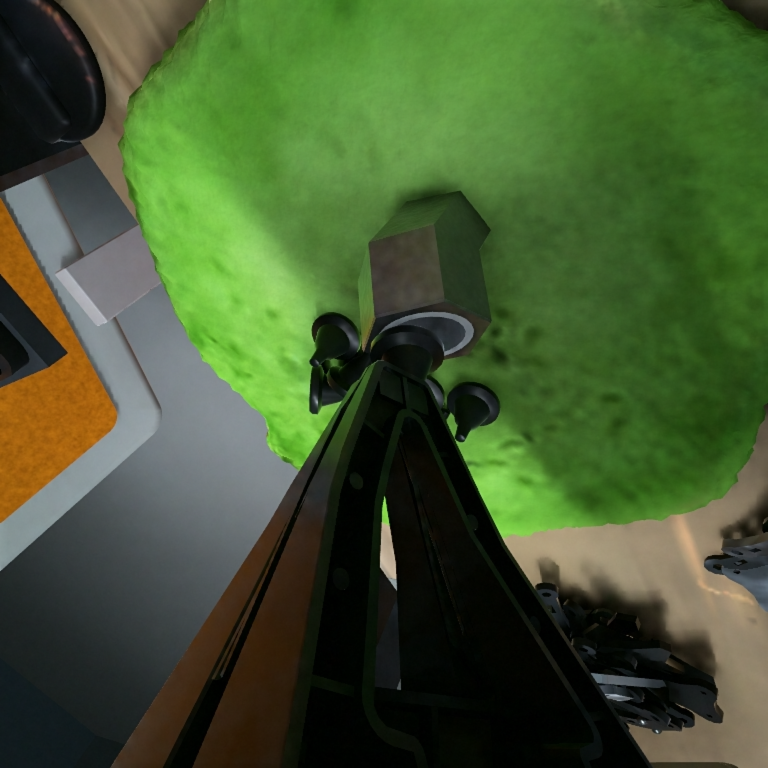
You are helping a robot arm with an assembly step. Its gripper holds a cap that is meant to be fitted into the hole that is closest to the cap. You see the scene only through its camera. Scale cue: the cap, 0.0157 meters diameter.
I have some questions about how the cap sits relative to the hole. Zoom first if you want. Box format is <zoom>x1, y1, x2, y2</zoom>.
<zoom>270, 220, 500, 450</zoom>
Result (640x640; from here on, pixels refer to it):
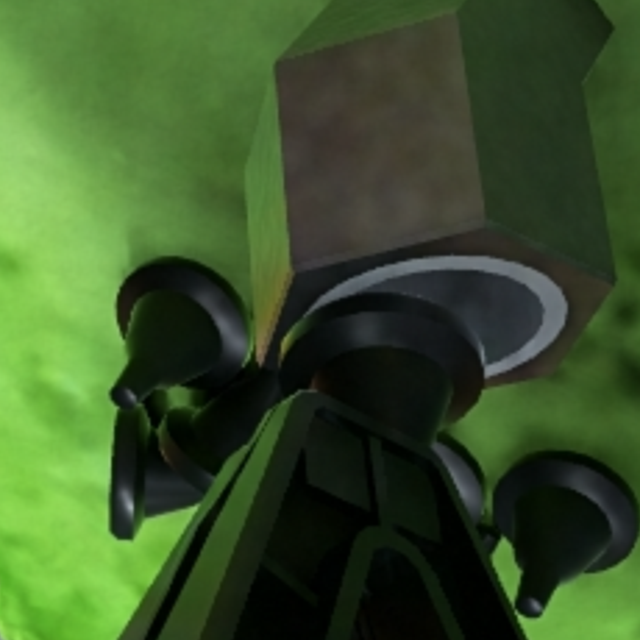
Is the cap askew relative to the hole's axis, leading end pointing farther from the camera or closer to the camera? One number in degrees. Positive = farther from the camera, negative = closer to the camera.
12
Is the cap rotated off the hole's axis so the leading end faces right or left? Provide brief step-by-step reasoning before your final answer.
Leading end at (381, 352)
10 mm back along its center line: (381, 457)
If it were straight, that would be at (394, 470)
The difference has a component of 11.0 px left
At about 13.52 px/mm, that's 11.0 / 13.52 = 0.8 mm
Its rear end leans asin(0.8 / 10) = 5° that way, so its leading end points right
Answer: Right
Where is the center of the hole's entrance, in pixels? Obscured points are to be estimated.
(432, 327)
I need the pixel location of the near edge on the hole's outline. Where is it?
(427, 270)
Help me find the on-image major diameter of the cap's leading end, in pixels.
205
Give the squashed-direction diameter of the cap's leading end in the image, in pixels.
131
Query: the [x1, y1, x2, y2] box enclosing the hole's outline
[321, 268, 544, 379]
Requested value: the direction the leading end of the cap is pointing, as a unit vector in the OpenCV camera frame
[0.03, -0.81, 0.59]
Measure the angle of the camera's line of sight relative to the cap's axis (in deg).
50
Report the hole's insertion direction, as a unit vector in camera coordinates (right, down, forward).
[-0.08, -0.91, 0.42]
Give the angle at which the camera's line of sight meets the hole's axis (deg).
61
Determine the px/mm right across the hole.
12.9
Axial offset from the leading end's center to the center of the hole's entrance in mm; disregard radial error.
2.0 mm
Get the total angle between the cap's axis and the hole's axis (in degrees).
13
